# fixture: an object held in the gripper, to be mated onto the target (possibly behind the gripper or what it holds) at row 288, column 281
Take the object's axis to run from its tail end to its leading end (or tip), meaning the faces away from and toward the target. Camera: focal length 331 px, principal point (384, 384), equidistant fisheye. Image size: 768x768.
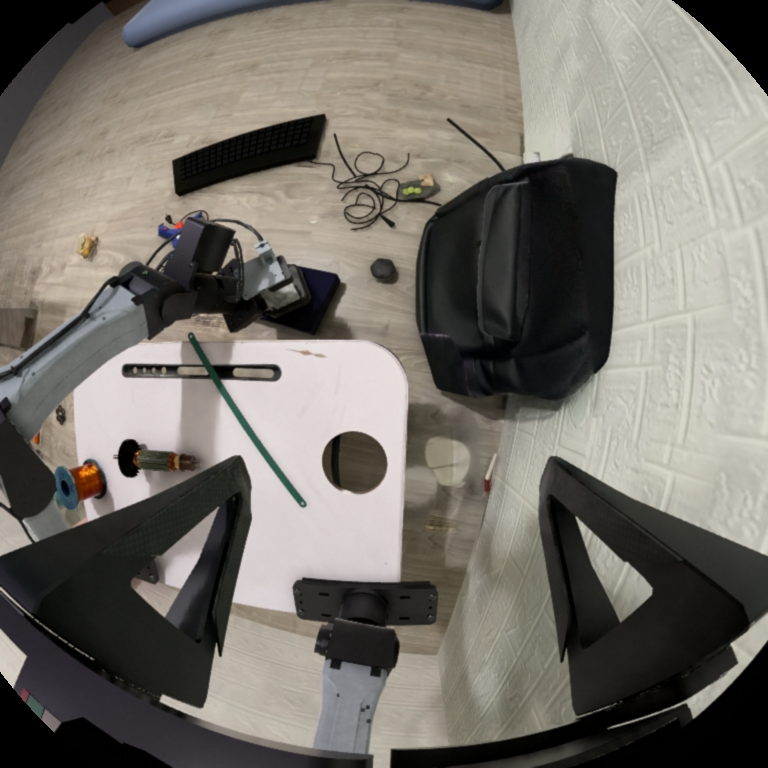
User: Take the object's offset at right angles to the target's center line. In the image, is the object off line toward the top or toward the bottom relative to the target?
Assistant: Toward the bottom

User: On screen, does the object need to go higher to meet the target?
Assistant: Yes

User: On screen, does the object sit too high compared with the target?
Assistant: No

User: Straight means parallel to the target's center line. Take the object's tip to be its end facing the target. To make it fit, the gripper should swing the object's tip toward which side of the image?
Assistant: Right

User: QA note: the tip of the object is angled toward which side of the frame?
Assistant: Left

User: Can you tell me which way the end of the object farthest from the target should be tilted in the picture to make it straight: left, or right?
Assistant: Left

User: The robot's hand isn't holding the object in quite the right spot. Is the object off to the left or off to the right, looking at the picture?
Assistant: It's off to the left.

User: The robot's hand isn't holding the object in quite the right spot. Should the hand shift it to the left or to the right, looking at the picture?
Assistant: It should shift it to the right.

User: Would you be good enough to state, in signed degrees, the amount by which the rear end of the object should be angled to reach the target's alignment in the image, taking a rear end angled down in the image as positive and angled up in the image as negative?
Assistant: +7°

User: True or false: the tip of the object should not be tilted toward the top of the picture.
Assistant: False

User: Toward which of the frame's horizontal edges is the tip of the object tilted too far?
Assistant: Toward the bottom edge
